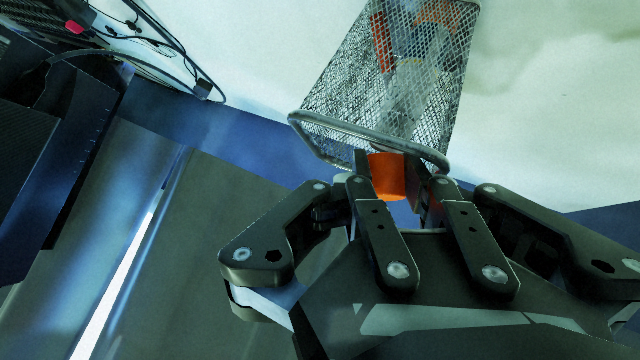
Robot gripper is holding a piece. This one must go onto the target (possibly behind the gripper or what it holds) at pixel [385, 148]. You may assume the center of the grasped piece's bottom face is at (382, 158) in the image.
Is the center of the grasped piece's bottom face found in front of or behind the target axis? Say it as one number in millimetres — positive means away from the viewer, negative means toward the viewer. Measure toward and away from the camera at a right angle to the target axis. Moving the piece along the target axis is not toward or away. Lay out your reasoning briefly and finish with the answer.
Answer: Leading end at (382, 158), target at (385, 148)
Gap along the axis ≈ 6.2 mm
Pushed straight on, it lands at (385, 149)
Its miss has a component of 1.0 px away from the viewer
Scale that way ≈ 0.48 px/mm
Offset = 1.0 / 0.48 = 2.1 mm
=> 2.1
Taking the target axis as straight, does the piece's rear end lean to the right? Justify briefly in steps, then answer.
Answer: Leading end at (382, 158)
20 mm back along its center line: (382, 190)
If it were straight, that would be at (370, 188)
The difference has a component of 12.4 px to the right
At about 1.65 px/mm, that's 12.4 / 1.65 = 7.5 mm
Its rear end leans asin(7.5 / 20) = 22° that way, so its leading end points to the left
=> yes
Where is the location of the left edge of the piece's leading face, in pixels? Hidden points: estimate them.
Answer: (360, 159)
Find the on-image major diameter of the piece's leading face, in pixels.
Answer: 44
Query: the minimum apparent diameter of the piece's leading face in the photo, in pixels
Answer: 12
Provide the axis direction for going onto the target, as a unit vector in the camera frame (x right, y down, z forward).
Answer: [0.39, -0.92, 0.11]
